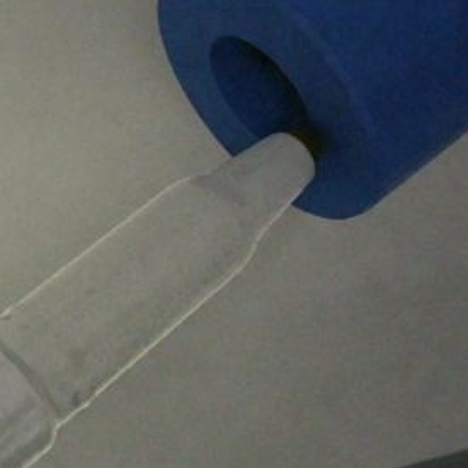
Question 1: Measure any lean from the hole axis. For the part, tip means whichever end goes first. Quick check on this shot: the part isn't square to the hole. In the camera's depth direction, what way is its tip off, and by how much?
Away from the camera, 8°
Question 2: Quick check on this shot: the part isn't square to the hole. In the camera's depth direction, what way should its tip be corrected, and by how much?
Toward the camera, 8°
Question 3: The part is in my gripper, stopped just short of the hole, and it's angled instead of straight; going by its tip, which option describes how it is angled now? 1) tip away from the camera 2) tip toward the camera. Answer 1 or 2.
1
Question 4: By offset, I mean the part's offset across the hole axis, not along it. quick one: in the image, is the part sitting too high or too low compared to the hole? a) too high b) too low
b
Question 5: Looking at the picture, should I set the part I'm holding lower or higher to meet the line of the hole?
higher
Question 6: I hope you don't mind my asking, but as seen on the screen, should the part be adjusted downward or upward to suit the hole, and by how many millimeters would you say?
Upward, 5.1 mm
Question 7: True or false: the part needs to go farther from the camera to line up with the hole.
True
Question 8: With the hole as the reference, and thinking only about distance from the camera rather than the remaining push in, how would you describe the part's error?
Closer to the camera than the target
